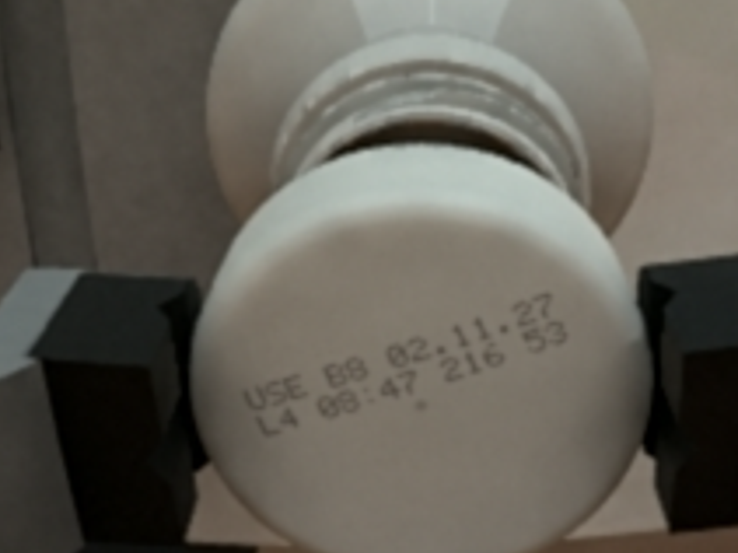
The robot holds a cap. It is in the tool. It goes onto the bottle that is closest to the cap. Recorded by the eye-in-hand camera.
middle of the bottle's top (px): (428, 247)
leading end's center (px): (421, 342)
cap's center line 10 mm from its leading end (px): (421, 393)
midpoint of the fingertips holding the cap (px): (420, 337)
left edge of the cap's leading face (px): (211, 332)
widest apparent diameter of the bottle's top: 297 px
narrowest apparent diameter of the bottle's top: 258 px
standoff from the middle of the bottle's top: 23 mm
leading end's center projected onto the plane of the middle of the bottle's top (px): (423, 232)
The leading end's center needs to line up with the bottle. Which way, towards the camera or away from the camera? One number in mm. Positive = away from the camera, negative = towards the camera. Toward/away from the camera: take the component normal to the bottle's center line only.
2
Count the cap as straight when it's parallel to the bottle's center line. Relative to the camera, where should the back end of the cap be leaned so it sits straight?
Away from the camera
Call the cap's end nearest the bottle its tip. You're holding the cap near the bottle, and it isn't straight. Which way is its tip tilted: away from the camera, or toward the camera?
away
